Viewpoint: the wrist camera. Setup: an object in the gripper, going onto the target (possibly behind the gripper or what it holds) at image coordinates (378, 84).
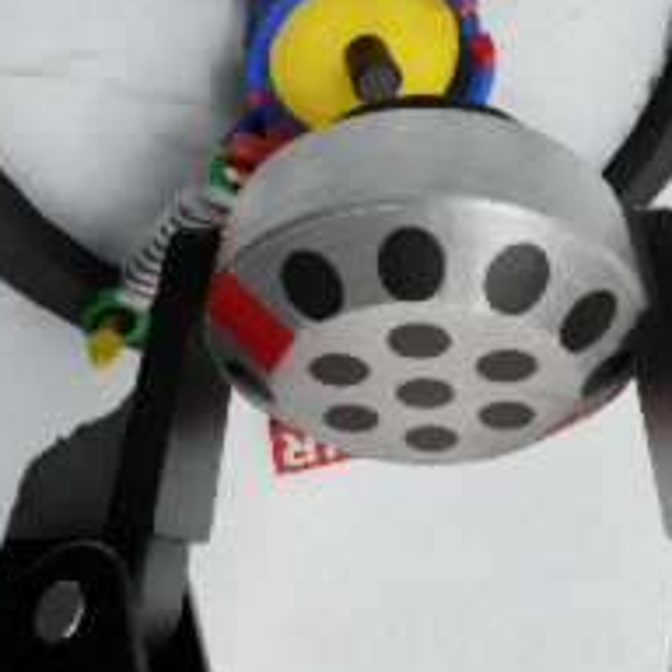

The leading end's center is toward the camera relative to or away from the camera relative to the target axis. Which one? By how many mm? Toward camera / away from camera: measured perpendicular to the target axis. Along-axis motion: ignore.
0 mm
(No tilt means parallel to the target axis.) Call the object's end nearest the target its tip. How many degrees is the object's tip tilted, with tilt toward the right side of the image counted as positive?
16.9°
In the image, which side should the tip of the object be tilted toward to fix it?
Left
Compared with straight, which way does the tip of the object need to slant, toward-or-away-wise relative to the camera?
Away from the camera
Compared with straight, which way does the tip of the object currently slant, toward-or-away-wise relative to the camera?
Toward the camera
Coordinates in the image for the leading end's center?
x=425, y=196
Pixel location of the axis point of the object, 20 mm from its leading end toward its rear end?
x=425, y=295
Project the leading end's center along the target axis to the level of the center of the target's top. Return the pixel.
x=378, y=84
